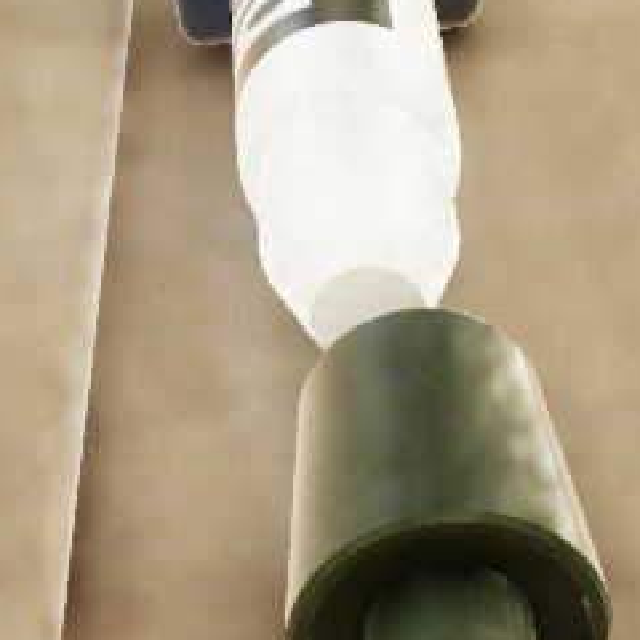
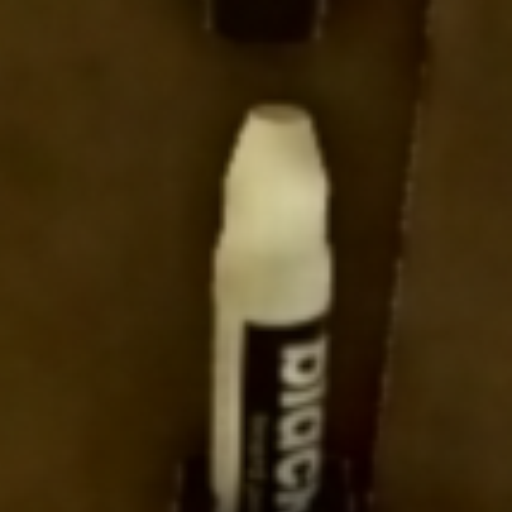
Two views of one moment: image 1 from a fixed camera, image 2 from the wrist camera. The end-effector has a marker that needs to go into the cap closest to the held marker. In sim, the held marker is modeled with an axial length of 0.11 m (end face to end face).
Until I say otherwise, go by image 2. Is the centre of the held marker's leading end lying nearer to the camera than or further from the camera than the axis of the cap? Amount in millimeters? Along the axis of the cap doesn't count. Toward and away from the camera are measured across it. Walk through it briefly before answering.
Image 2: leading end at (279, 114), cap at (263, 29)
Image 1: leading end at (368, 317), cap at (419, 407)
Let g be the gap along the axis, d the offset away from image 2's camera, and s the offset to the right in image 2
s ≈ 2.7 mm
In image 2 it looks 11.2 mm out along the axis: 0.98 g - 0.22 d = 11.2
In image 1 it looks 6.6 mm out along the axis: 0.58 g - 0.81 d + 0.06 s = 6.6
Solving: g = 11.5 mm, d = 0.3 mm
Answer: Further, 0.3 mm
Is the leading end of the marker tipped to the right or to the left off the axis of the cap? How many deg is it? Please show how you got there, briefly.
Leading end at (279, 114)
50 mm back along its center line: (266, 417)
If it were straight, that would be at (265, 418)
The difference has a component of 1.7 px to the right
At about 6.23 px/mm, that's 1.7 / 6.23 = 0.3 mm
Its tail end leans asin(0.3 / 50) = 0° that way
Answer: 0°
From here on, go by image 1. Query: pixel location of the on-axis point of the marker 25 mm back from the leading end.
(348, 145)
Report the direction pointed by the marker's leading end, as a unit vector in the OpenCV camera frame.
[0.11, 0.62, -0.78]
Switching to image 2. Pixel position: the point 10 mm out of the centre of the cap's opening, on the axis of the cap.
(260, 102)
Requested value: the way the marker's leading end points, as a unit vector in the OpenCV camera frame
[0.07, -0.87, -0.48]
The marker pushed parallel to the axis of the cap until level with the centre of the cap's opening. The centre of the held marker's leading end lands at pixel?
(283, 30)
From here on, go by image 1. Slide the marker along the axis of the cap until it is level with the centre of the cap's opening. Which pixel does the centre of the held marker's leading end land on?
(378, 414)
